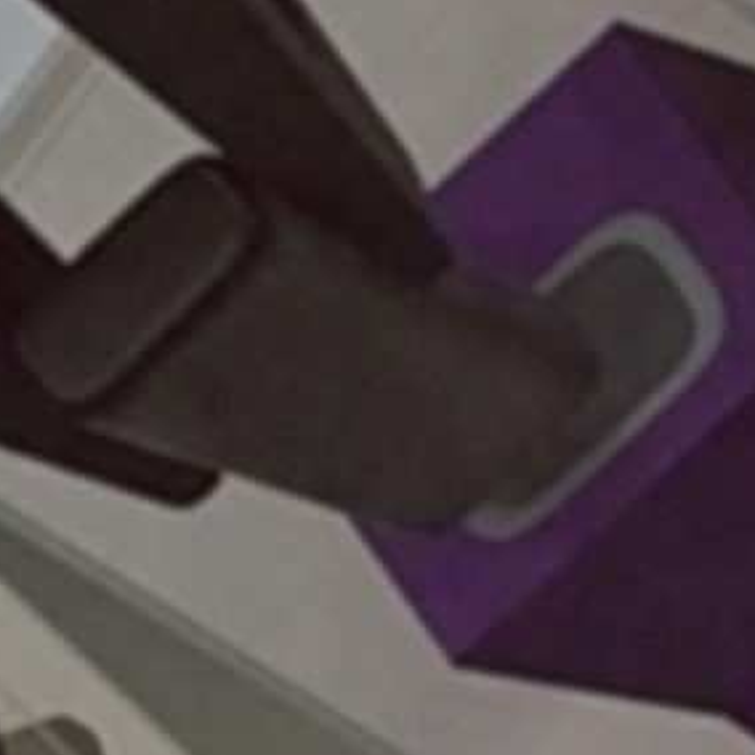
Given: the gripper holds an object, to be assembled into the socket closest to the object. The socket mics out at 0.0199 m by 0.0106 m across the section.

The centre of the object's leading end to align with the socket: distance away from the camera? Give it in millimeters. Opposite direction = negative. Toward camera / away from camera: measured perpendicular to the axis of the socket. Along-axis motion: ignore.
-2
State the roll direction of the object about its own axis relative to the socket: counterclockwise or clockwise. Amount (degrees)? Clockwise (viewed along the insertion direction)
Counterclockwise, 2°
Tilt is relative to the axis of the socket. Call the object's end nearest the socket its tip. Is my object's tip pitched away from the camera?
Yes.
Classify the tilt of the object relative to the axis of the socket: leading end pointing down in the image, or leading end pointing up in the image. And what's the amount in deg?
Down, 3°
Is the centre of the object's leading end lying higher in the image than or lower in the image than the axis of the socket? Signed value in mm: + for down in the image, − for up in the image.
4
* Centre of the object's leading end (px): (491, 421)
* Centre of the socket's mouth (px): (566, 376)
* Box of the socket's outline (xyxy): [437, 241, 696, 510]
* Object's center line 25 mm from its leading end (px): (346, 365)
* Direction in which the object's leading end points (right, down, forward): [0.34, 0.16, 0.93]
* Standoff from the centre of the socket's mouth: 6 mm
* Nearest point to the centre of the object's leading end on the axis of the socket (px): (527, 366)
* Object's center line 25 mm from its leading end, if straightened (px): (316, 379)
